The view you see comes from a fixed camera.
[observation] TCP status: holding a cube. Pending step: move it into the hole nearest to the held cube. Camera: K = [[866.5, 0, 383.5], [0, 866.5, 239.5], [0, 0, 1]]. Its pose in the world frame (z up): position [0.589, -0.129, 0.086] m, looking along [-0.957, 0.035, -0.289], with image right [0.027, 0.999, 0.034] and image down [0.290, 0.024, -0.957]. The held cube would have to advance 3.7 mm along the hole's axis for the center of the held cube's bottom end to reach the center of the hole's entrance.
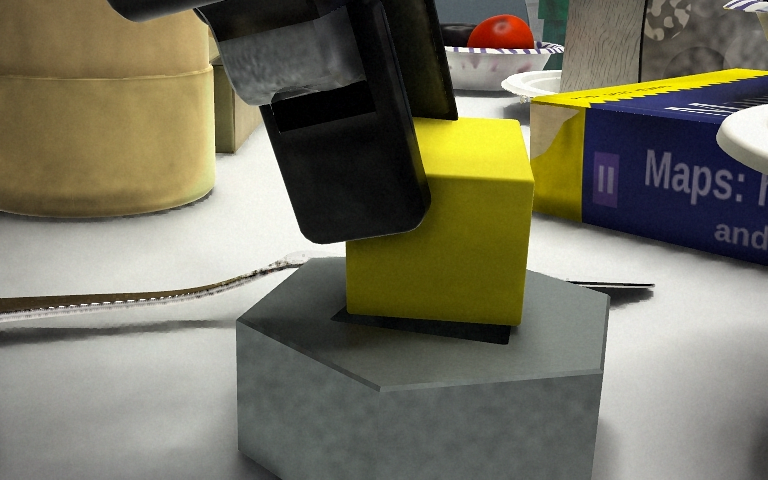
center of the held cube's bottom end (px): (437, 281)
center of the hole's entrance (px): (433, 304)
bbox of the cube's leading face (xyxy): [348, 243, 519, 327]
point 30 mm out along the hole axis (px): (442, 149)
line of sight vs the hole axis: 69°
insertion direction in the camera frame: [-0.03, 0.96, 0.29]
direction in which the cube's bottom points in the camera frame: [0.00, 0.88, 0.48]
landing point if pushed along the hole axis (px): (436, 299)
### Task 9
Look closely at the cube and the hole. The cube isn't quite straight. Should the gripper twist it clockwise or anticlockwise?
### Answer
clockwise
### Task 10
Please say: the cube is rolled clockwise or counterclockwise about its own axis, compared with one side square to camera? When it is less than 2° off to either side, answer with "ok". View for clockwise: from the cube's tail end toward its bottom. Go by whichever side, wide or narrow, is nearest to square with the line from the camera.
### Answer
clockwise
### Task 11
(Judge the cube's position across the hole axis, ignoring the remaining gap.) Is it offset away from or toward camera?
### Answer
Away
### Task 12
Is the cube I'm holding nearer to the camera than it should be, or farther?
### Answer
It's farther than it should be.
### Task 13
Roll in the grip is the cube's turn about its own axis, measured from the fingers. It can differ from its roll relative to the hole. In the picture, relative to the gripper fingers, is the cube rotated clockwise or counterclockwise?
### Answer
It's rotated counterclockwise.
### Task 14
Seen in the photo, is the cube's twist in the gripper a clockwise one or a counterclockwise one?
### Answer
It's a counterclockwise twist.
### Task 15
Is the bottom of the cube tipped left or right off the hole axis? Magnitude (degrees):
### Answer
1° right
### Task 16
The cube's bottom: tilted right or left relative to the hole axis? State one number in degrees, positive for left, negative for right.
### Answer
-1
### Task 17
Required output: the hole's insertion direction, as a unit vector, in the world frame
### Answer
[0.00, 0.00, -1.00]
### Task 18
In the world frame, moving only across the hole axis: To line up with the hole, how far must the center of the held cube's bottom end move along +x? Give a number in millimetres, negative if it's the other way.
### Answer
+2.9
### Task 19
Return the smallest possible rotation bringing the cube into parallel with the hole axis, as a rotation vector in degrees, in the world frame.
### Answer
[-2, -12, 0]
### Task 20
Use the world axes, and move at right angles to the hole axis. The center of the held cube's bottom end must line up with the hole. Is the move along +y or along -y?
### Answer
-y
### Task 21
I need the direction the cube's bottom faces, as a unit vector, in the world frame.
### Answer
[-0.21, 0.03, -0.98]
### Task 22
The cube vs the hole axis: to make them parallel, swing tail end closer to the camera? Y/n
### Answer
no
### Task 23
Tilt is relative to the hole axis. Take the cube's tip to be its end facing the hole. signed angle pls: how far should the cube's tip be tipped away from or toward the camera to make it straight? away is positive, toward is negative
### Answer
-12°
